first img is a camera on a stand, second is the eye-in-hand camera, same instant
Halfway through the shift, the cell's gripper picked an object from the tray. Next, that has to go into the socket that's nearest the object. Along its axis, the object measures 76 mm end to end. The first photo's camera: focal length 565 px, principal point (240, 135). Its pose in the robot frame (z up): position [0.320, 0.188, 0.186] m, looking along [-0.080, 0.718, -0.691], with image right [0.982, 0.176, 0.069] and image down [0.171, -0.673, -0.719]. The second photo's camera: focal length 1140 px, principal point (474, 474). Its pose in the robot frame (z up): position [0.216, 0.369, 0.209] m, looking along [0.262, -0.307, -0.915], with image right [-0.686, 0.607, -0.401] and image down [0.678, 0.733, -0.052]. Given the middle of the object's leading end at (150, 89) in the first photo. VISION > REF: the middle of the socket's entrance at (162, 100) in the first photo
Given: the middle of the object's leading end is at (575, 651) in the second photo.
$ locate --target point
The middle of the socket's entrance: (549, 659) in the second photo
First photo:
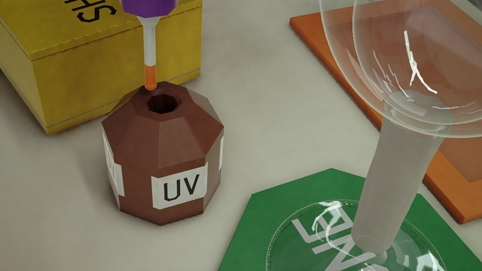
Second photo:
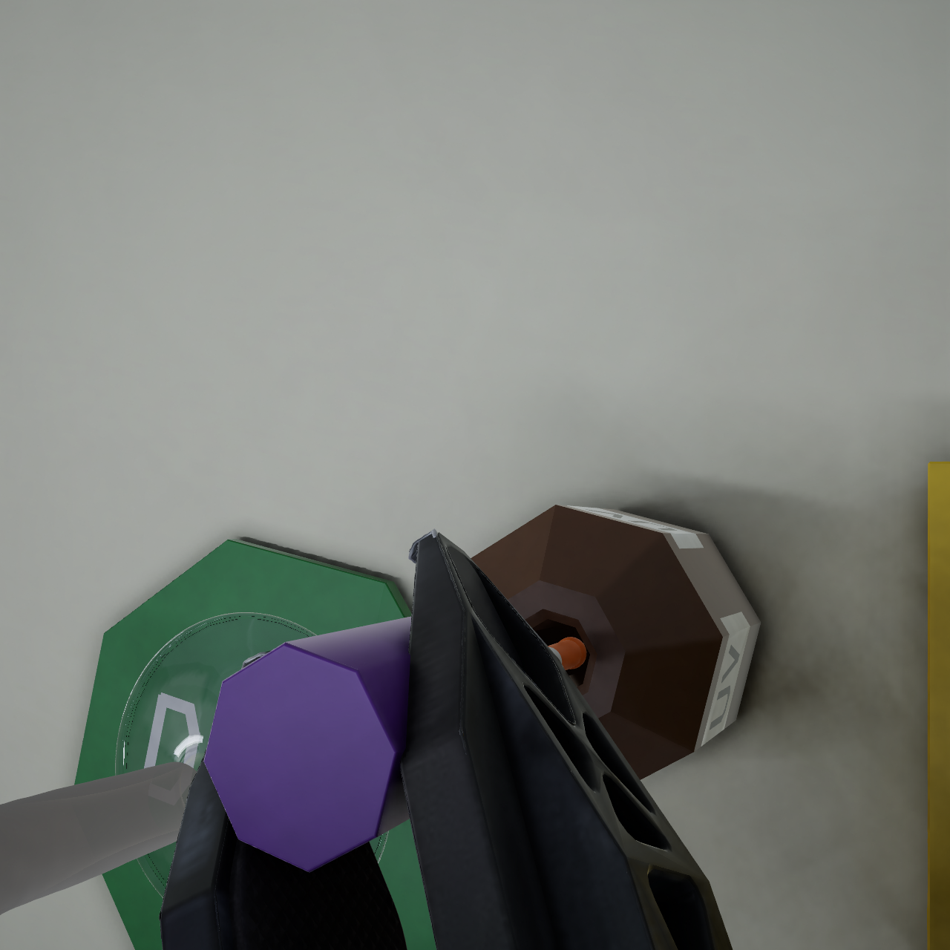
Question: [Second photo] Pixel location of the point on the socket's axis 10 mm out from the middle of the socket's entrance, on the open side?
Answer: (525, 665)
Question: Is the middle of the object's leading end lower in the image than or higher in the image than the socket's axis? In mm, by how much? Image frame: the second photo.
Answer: 0.1 mm higher
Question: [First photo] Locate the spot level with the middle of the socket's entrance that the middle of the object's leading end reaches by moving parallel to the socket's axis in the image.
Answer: (151, 95)
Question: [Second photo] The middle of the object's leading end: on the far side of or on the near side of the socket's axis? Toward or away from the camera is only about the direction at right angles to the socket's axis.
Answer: Near side
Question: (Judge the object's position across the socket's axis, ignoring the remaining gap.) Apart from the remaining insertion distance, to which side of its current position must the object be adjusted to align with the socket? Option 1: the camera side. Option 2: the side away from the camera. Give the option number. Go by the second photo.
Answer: 2
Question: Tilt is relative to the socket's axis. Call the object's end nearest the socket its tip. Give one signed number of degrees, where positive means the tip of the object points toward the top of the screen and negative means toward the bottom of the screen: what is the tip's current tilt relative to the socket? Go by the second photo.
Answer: 2
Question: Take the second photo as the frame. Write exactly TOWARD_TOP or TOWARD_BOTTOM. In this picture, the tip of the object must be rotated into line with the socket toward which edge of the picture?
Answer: TOWARD_BOTTOM
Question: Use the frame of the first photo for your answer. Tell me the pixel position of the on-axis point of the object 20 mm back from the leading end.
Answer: (149, 44)
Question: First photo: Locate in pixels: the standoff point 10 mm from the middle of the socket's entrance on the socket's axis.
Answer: (161, 79)
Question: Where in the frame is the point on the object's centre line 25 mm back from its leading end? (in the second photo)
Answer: (513, 674)
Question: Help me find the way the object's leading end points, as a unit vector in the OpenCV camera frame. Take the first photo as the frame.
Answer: [-0.09, 0.73, 0.67]
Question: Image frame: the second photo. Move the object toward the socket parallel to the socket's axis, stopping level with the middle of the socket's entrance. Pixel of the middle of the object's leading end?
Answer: (581, 649)
